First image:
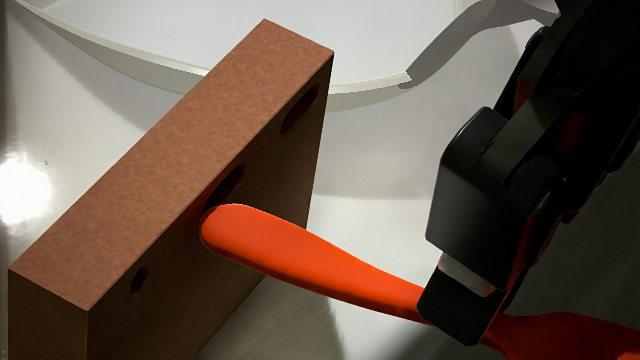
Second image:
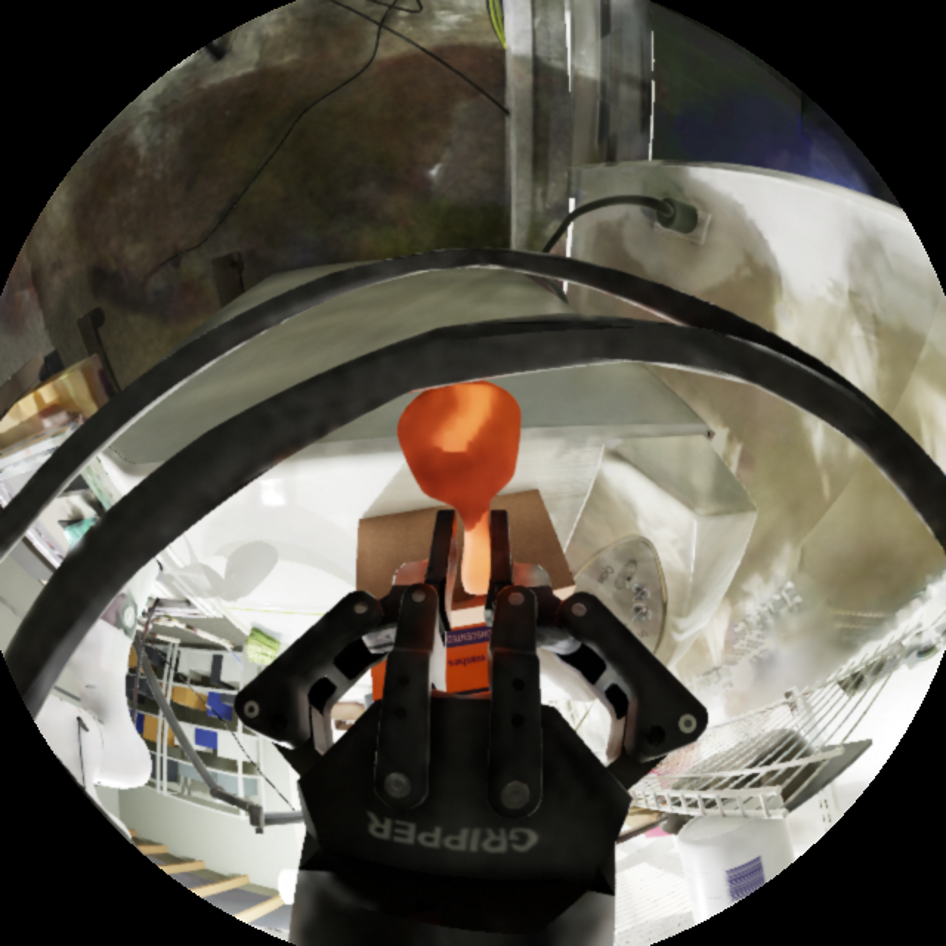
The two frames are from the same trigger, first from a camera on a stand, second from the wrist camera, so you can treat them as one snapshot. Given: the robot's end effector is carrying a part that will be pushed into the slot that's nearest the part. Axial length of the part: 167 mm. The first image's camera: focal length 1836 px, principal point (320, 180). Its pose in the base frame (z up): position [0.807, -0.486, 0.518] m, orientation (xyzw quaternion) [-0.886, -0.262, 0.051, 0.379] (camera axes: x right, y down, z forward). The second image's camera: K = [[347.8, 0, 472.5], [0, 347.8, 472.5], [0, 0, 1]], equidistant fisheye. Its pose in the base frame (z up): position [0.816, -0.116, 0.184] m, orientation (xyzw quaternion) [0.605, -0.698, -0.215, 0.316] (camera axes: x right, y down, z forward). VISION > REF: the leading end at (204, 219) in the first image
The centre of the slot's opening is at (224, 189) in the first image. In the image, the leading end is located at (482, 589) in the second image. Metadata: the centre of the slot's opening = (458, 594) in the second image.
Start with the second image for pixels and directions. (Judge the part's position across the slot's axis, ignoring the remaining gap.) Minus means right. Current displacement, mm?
-16 mm

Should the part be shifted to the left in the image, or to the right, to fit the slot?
It should be shifted to the left.

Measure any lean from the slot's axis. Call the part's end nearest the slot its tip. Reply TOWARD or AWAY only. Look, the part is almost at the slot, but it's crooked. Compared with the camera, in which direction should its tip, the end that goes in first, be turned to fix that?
TOWARD

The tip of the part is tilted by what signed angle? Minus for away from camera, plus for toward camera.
-9°

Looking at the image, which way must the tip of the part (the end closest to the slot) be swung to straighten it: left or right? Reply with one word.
left
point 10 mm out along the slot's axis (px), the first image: (249, 202)
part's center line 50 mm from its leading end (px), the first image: (339, 268)
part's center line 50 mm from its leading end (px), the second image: (478, 561)
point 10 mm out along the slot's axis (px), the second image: (456, 588)
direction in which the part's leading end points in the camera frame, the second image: [0.07, 0.59, 0.80]
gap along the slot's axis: 3 mm
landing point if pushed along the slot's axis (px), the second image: (482, 591)
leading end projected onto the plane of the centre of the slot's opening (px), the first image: (197, 216)

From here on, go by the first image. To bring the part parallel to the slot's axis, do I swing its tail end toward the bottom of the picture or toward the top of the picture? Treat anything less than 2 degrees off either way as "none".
down

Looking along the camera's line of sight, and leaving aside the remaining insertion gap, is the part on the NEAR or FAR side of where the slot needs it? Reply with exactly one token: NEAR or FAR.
NEAR

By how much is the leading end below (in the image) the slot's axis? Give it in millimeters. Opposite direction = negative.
12

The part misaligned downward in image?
Yes
